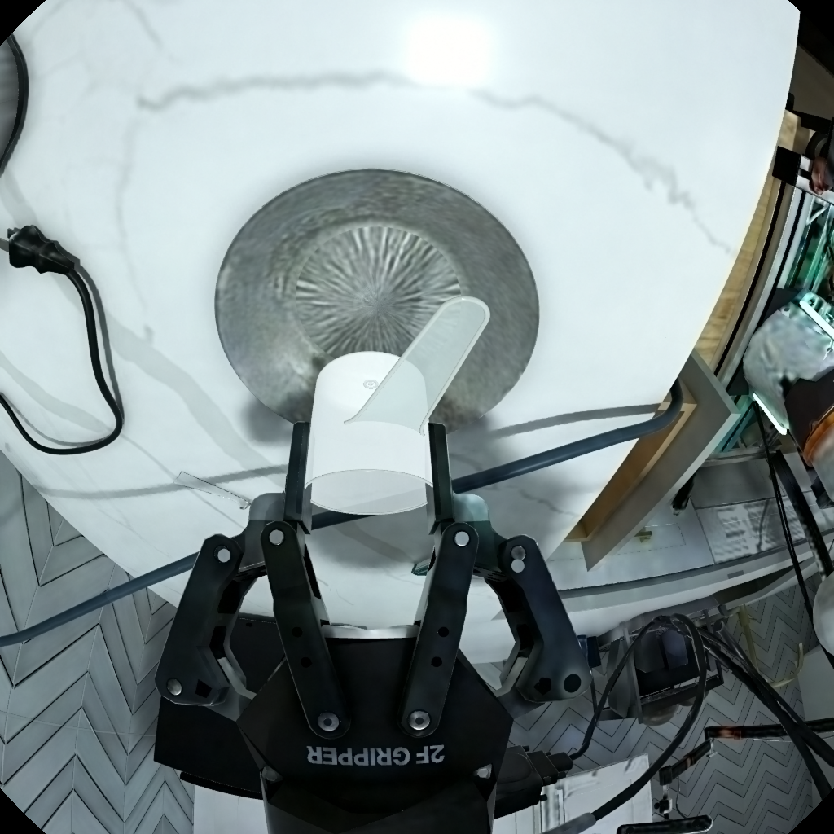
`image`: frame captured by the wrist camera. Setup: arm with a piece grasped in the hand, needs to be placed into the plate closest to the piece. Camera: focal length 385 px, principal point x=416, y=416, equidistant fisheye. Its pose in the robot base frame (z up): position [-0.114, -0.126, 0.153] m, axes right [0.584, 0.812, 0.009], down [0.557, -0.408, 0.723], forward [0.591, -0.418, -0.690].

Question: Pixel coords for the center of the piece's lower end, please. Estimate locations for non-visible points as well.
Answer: x=370, y=383
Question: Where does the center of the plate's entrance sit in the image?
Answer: x=372, y=337
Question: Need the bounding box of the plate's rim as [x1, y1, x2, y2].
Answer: [217, 172, 536, 443]
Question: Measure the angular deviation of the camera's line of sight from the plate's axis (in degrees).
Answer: 34.9°
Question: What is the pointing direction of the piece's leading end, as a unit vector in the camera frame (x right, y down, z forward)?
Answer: [-0.05, -0.86, 0.51]
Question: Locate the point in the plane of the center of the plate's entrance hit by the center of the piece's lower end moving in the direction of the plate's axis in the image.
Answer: x=372, y=372
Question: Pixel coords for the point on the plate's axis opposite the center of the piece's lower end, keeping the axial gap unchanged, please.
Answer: x=371, y=347
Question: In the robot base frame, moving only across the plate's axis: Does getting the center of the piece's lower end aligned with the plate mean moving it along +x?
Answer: No
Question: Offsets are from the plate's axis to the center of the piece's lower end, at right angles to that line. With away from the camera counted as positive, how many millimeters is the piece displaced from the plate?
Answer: 17.9 mm
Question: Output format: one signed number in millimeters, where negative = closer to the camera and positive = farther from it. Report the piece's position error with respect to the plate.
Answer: 17.9
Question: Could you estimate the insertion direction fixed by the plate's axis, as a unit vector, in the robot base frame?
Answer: [0.00, 0.00, -1.00]
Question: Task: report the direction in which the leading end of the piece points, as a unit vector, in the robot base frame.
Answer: [-0.21, 0.10, -0.97]
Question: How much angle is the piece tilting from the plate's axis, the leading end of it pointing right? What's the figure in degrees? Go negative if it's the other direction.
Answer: -4.5
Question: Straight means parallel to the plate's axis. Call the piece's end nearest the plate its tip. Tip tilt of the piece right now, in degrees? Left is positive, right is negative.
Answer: +4.5°
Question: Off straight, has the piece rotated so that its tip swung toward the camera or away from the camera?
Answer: Toward the camera
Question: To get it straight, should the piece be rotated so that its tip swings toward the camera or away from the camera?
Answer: Away from the camera
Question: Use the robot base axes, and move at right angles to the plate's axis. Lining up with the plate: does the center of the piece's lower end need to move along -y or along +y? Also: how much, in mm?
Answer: +y, 11.8 mm
